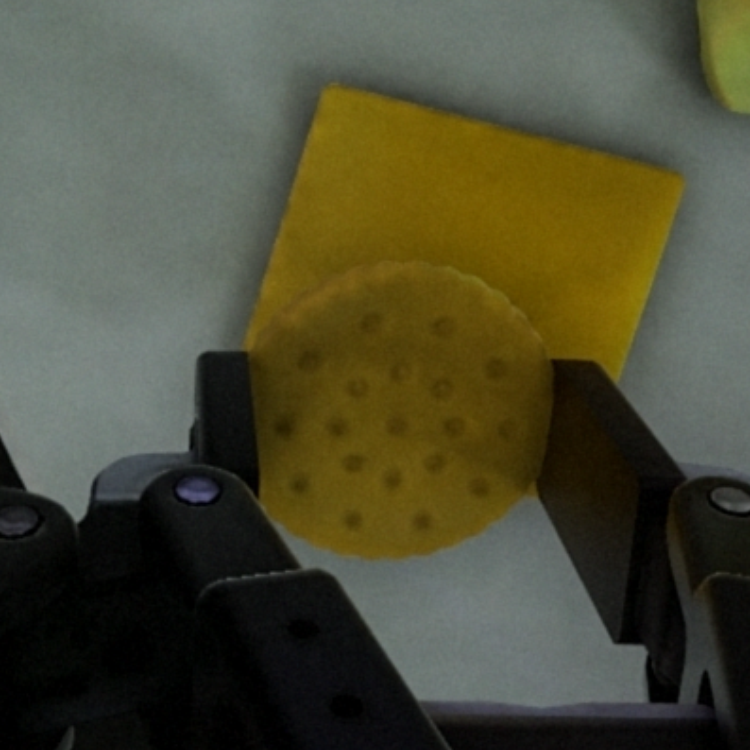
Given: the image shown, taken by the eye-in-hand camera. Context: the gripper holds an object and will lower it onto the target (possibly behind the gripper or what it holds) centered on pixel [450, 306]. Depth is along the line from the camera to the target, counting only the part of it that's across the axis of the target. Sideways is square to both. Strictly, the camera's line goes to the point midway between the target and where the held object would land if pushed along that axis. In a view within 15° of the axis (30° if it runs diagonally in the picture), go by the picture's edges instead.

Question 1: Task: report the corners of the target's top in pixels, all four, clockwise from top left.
(316, 77), (693, 175), (573, 515), (218, 431)

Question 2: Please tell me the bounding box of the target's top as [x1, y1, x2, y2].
[218, 77, 693, 515]

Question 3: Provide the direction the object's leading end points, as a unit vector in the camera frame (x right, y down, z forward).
[-0.04, -0.35, 0.94]

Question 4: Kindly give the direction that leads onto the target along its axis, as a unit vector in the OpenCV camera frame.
[-0.01, -0.22, 0.98]

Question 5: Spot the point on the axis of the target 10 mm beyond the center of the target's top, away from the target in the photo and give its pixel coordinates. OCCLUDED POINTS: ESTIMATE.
(461, 327)

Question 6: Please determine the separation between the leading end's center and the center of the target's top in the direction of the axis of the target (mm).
31.1

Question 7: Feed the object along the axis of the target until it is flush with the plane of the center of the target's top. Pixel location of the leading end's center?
(367, 331)

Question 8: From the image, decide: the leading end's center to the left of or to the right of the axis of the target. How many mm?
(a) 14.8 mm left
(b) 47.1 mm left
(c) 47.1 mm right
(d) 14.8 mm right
a

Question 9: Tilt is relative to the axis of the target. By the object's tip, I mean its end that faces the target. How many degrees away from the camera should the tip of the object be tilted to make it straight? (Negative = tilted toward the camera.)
7°
